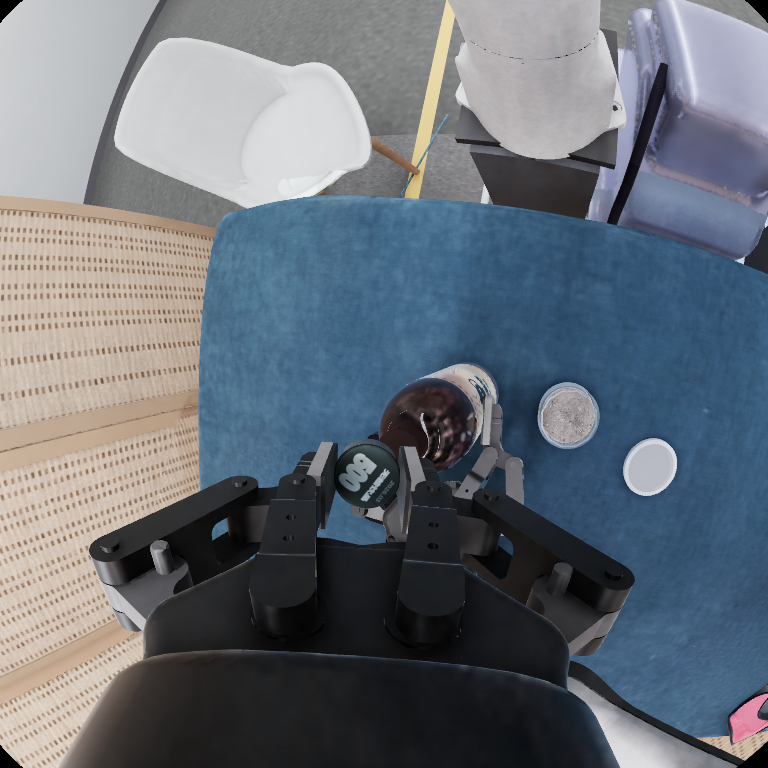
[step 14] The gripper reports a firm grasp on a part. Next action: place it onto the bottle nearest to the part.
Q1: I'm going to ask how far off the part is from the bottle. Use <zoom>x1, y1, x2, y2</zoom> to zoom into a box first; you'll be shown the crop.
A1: <zoom>330, 390, 470, 530</zoom>
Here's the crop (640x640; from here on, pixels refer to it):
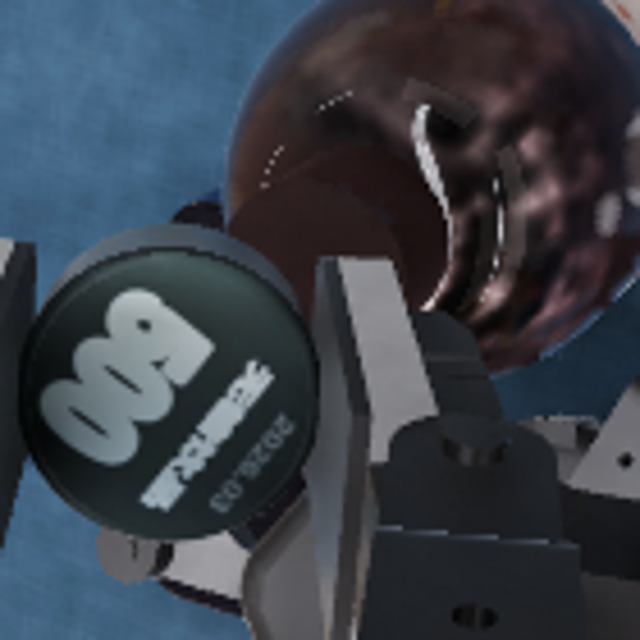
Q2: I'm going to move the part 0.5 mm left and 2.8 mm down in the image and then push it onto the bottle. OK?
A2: No. Tilt the part's rear end 26° left and 8° down in the image, pivoting on its leading end. Then make that move, and push it straight on.
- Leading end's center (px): [171, 361]
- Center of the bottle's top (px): [311, 276]
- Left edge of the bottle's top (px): [219, 263]
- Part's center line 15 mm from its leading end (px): [168, 399]
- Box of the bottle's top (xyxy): [220, 178, 405, 371]
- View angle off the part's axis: 13°
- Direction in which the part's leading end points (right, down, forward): [-0.03, 0.00, 1.00]
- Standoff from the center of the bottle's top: 37.4 mm
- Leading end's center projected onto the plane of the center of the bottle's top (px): [315, 255]
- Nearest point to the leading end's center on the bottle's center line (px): [167, 386]
